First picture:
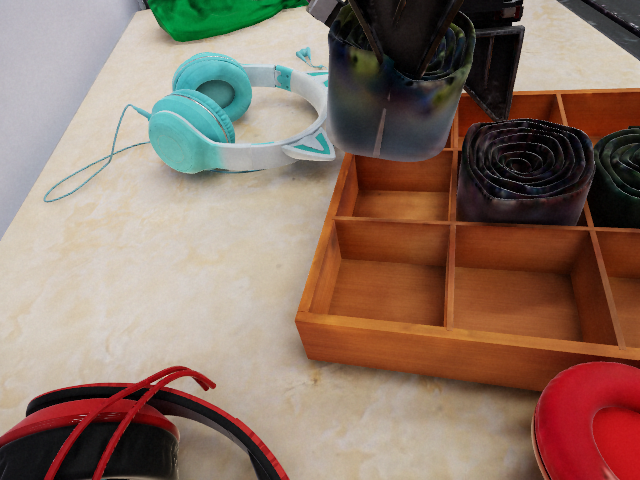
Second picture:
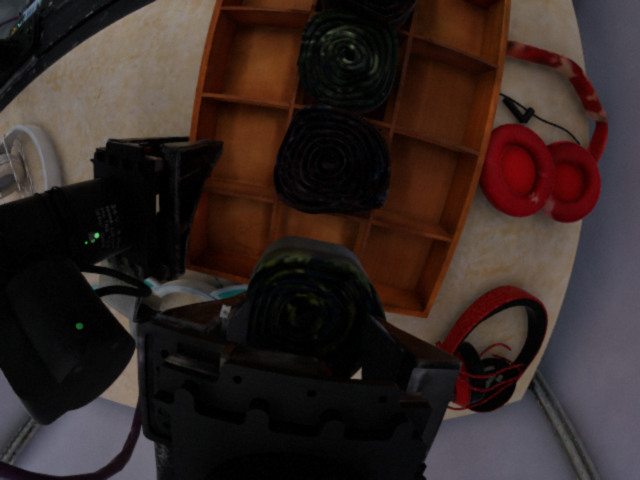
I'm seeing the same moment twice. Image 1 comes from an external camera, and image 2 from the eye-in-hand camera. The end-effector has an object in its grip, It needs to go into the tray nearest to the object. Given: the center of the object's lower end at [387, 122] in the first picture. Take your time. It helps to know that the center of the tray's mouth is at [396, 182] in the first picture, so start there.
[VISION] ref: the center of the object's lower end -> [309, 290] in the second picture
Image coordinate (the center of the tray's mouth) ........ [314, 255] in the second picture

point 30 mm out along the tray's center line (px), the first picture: [395, 149]
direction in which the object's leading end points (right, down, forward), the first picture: [-0.02, 0.62, 0.79]
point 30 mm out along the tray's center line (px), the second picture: [311, 270]
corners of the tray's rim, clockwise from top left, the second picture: [277, 204], [368, 222], [346, 299], [266, 283]
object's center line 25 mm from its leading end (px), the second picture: [308, 303]
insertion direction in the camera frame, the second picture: [0.06, -0.37, 0.93]
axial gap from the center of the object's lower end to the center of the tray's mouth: 53 mm
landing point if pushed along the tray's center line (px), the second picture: [314, 260]
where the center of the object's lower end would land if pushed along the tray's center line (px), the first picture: [390, 182]

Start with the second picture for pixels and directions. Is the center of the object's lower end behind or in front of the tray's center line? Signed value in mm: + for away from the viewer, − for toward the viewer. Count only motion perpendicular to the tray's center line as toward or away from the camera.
5

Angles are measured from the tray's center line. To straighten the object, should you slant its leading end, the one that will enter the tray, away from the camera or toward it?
toward

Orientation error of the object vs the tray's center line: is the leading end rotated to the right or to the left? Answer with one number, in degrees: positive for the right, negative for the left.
-3

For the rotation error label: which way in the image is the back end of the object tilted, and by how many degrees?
Right, 3°

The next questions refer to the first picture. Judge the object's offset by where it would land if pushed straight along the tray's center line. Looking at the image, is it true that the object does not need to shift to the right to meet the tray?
No
